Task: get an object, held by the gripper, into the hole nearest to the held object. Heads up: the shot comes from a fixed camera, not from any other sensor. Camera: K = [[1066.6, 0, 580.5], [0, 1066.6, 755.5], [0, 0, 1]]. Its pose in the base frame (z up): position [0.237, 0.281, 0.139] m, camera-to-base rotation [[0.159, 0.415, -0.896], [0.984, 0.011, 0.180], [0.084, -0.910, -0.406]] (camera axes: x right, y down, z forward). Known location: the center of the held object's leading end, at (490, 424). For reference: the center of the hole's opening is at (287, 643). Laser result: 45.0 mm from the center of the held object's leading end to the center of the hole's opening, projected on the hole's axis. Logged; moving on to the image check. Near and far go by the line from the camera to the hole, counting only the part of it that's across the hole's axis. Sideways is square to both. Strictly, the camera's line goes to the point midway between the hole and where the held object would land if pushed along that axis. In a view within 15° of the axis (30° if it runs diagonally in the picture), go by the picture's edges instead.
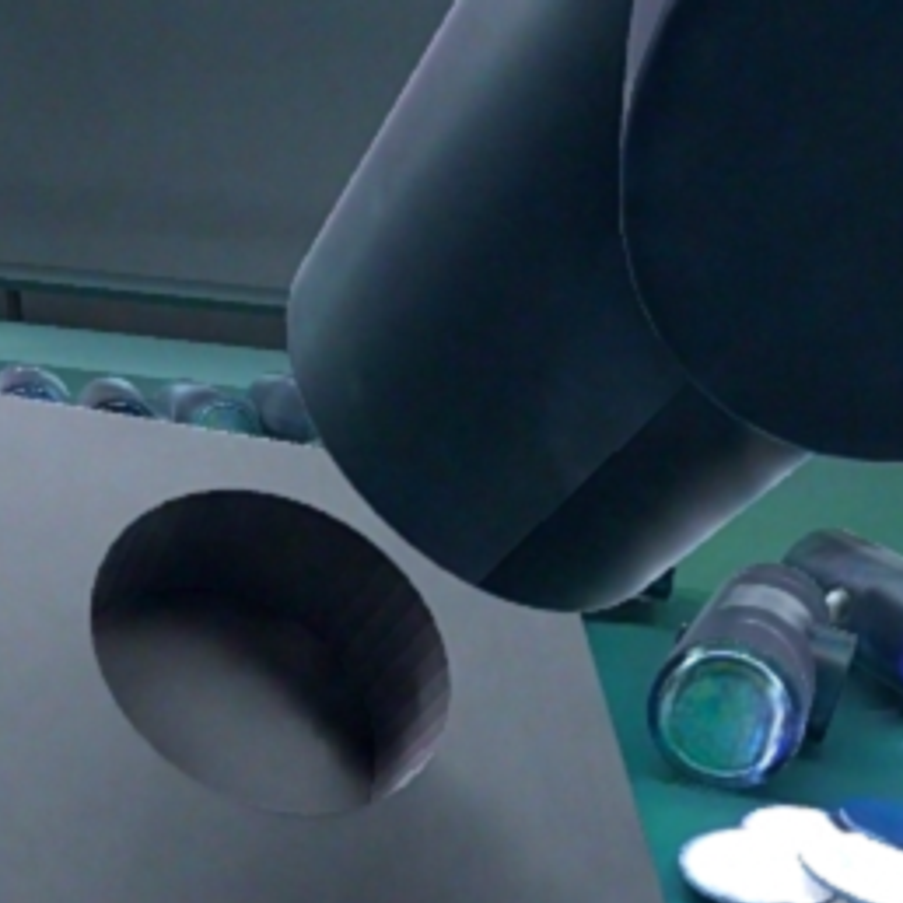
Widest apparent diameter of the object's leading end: 462 px
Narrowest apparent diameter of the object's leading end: 270 px
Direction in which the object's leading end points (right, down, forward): [-0.60, 0.39, 0.70]
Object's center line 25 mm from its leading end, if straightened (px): (627, 248)
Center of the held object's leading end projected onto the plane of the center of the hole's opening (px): (330, 631)
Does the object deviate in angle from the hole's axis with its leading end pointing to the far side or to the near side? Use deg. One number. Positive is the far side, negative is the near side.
-2
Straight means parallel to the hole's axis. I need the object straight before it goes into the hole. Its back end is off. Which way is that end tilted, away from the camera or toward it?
Away from the camera.
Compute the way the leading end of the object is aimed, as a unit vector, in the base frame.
[-0.56, -0.46, -0.69]
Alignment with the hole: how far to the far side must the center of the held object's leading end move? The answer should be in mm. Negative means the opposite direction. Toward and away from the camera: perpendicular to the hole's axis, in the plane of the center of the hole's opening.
-6.1
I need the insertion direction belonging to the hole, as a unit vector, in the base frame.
[-0.57, -0.41, -0.71]
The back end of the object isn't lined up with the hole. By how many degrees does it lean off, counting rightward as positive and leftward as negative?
+3°
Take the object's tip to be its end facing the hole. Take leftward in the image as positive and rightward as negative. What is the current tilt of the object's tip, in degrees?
3°
